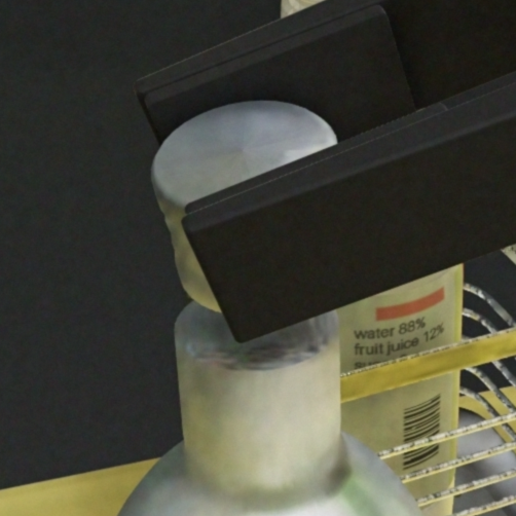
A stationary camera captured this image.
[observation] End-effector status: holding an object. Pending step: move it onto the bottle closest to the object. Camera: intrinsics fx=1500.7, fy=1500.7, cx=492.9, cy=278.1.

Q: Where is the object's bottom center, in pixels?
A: (268, 261)
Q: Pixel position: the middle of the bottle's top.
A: (257, 325)
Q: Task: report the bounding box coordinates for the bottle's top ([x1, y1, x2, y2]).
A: [174, 281, 339, 373]
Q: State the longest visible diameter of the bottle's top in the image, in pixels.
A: 164
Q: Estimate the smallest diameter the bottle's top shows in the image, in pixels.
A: 90
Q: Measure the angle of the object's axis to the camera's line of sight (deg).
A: 51.2
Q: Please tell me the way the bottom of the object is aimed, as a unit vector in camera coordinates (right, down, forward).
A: [0.08, 0.75, 0.65]
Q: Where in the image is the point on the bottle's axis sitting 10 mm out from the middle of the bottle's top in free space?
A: (254, 274)
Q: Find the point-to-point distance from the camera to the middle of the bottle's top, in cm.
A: 25.2 cm
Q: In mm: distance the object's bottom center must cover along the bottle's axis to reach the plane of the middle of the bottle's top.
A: 11.0 mm
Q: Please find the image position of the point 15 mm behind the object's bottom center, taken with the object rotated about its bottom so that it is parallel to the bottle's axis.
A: (265, 180)
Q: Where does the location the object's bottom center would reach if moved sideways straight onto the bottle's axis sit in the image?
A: (254, 269)
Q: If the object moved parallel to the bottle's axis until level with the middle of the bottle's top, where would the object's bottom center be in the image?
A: (271, 316)
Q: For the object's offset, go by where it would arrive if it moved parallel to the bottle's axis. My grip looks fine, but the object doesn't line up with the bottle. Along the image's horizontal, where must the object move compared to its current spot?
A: To the left of it.
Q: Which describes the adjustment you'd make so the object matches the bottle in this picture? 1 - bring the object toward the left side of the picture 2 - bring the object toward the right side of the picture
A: 1
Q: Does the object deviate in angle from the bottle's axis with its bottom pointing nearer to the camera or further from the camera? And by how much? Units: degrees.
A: 7.8° further
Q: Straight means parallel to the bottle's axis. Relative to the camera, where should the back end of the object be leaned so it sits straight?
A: Away from the camera
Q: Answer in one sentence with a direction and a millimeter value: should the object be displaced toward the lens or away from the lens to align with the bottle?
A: It should be displaced 2.3 mm toward the lens.
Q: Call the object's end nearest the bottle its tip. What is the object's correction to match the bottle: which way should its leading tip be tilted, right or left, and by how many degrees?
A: Left, 8.3 degrees
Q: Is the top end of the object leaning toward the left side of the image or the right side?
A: Left side
